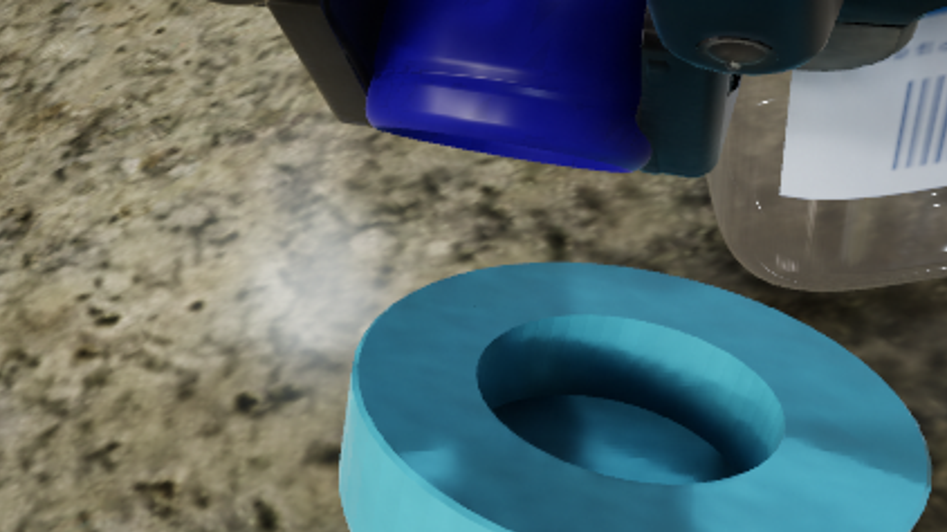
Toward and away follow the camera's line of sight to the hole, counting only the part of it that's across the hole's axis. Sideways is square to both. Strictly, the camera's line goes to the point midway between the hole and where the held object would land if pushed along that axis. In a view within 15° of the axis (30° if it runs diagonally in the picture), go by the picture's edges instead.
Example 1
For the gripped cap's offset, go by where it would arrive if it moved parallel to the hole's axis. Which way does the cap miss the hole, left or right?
left

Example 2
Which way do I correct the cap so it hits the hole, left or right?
right

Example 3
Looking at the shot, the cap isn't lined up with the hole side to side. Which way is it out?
Left

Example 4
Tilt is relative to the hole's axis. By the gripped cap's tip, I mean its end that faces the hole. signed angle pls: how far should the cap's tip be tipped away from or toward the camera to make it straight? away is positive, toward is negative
+25°

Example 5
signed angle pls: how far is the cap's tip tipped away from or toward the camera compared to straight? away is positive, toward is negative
-25°

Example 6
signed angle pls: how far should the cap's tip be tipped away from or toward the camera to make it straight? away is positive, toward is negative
+25°
